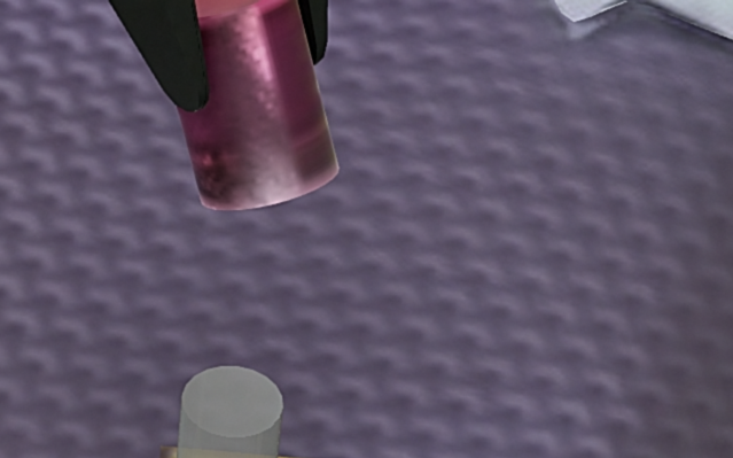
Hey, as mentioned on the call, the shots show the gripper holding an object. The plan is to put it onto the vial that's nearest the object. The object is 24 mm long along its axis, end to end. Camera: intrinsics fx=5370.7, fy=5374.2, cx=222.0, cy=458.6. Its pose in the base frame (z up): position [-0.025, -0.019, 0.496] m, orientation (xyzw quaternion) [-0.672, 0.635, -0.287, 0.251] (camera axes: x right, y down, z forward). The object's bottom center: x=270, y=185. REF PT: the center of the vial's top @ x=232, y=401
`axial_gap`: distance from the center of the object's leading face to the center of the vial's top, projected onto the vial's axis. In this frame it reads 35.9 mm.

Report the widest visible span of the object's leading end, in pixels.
141 px
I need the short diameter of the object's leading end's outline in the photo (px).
37 px
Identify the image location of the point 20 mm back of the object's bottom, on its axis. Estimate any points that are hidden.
x=230, y=25
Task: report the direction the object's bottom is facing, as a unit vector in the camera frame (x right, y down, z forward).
[0.24, 0.92, 0.31]
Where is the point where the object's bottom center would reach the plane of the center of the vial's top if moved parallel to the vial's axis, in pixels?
x=248, y=400
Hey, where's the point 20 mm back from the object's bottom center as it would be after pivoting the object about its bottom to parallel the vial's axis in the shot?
x=282, y=58
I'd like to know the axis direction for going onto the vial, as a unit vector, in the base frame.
[0.00, 0.00, -1.00]
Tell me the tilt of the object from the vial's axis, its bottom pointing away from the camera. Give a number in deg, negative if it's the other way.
-26
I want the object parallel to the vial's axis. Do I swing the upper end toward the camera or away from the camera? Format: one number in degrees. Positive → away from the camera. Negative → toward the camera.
-26
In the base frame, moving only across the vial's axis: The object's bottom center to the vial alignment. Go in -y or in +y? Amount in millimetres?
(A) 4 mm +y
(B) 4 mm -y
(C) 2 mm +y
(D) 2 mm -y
C
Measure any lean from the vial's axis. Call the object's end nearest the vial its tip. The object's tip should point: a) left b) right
a
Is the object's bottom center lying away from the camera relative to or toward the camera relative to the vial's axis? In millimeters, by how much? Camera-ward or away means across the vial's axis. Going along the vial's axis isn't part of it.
0 mm
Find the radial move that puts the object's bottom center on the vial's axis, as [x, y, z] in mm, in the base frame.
[-0.4, 2.0, 0.0]
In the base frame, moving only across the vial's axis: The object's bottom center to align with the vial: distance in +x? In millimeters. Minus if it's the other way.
0
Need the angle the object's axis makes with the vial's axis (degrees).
32°
